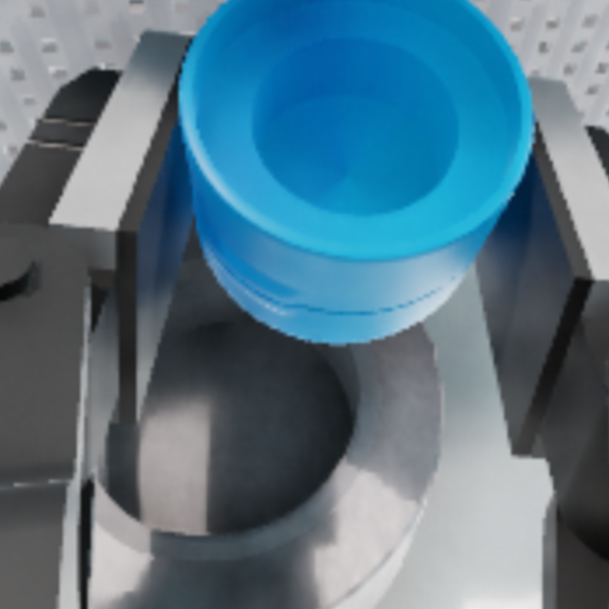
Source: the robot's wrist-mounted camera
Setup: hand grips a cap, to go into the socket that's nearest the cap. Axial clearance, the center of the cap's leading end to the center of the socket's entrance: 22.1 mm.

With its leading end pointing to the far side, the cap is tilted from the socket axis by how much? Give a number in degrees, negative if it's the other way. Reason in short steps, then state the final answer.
If it were straight, the cap would be seen about 34° from end-on
It's seen about 27° from end-on
Its upper end leans 34 - 27 = 7° to the near side, so its leading end points to the far side
Final answer: +7

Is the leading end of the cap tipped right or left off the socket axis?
left

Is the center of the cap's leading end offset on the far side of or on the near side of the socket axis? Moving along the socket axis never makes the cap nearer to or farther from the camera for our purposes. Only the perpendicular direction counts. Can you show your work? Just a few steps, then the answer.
Leading end at (339, 211), socket at (223, 391)
Gap along the axis ≈ 22.1 mm
Pushed straight in, it lands at (333, 301)
Its miss has a component of 83.8 px to the far side
Scale that way ≈ 7.04 px/mm
Offset = 83.8 / 7.04 = 11.9 mm
Final answer: far side
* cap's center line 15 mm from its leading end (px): (352, 144)
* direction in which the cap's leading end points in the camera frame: [-0.12, 0.54, 0.84]
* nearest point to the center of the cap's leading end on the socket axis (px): (210, 308)
